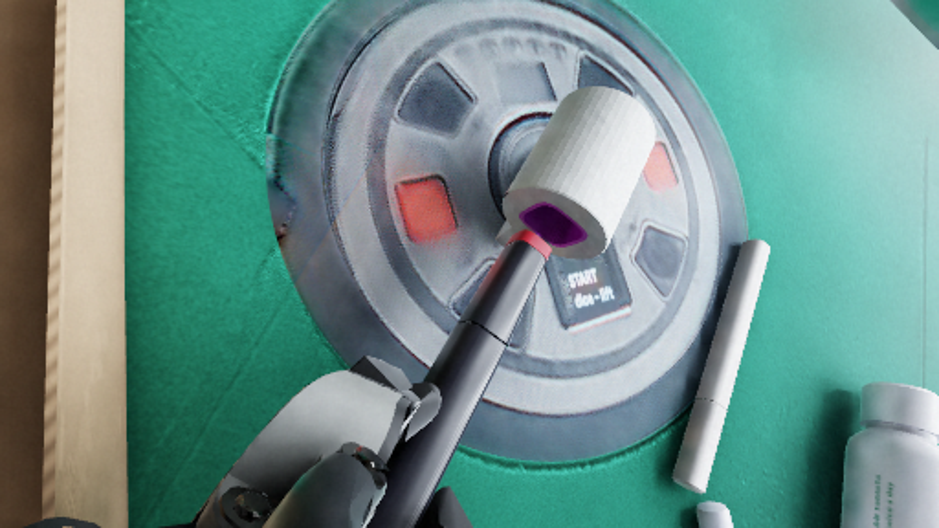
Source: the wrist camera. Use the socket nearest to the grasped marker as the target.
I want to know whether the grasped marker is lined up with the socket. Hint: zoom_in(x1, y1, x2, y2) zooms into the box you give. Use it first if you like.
zoom_in(400, 90, 670, 360)
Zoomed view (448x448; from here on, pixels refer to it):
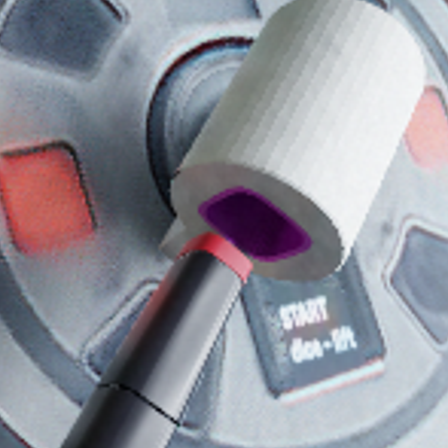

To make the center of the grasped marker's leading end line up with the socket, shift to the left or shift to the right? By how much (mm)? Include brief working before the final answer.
Leading end at x=219, y=252, socket at x=253, y=226
Gap along the axis ≈ 9.9 mm
Pushed straight in, it lands at x=239, y=215
Its miss has a component of 17.5 px to the left
Scale that way ≈ 4.85 px/mm
Offset = 17.5 / 4.85 = 3.6 mm
Answer: 3.6 mm right

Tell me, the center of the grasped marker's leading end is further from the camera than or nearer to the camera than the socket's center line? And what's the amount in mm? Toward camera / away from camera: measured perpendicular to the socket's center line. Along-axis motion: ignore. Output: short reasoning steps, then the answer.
Leading end at x=219, y=252, socket at x=253, y=226
Gap along the axis ≈ 9.9 mm
Pushed straight in, it lands at x=239, y=215
Its miss has a component of 4.1 px nearer to the camera
Scale that way ≈ 2.51 px/mm
Offset = 4.1 / 2.51 = 1.6 mm
Answer: 1.6 mm nearer
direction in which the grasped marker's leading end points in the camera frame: [0.47, -0.79, 0.40]
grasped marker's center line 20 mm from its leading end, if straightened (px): x=175, y=334
